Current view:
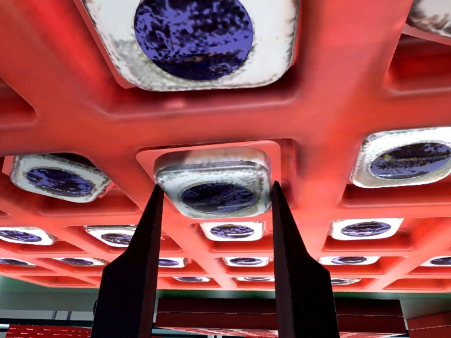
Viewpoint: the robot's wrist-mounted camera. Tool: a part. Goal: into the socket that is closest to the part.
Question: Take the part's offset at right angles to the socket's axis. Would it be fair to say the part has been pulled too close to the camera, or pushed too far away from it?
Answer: pulled
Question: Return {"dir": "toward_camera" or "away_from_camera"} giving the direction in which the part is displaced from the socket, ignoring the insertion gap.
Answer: {"dir": "toward_camera"}
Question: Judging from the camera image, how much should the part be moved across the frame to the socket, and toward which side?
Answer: 3.3 mm toward the right
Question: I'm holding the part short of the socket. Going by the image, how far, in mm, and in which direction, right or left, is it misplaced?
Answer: 3.3 mm, left
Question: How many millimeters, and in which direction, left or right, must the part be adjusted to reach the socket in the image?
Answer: 3.3 mm, right
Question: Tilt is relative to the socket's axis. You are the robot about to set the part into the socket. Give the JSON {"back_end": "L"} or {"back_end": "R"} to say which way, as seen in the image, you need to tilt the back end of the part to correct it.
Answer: {"back_end": "L"}
